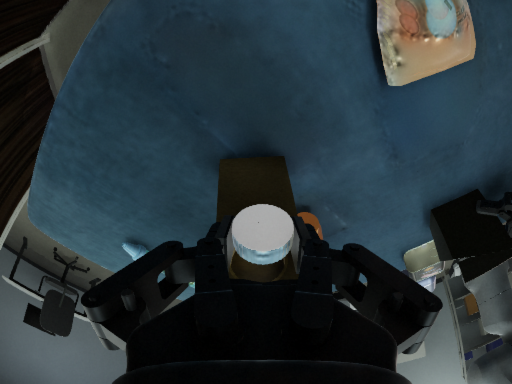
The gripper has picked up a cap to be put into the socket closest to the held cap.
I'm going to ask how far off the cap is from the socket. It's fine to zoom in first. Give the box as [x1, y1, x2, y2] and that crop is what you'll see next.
[190, 200, 300, 310]
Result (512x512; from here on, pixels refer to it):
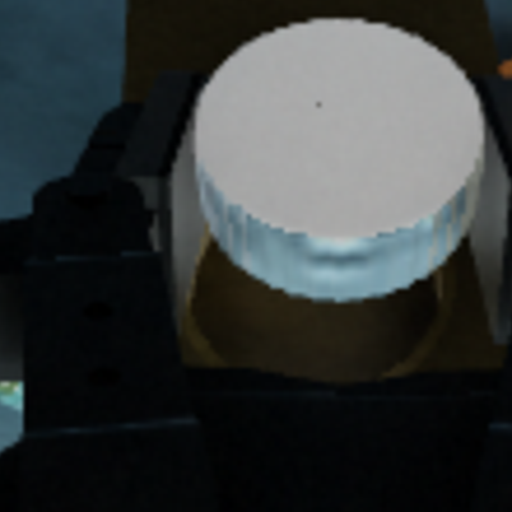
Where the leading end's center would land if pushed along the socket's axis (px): (336, 249)
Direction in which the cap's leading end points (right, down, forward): [0.01, 0.74, 0.67]
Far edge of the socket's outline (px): (315, 164)
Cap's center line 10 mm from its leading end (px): (339, 138)
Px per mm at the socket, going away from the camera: 5.8
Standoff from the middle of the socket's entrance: 21.2 mm
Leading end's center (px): (338, 182)
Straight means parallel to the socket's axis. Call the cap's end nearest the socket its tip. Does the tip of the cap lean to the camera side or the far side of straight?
It leans to the camera side, by 7°.
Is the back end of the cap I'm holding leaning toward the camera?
No.
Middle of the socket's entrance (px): (313, 273)
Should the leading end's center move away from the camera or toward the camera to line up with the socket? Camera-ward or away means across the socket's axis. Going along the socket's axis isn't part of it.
Toward
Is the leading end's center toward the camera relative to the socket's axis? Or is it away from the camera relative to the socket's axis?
Away
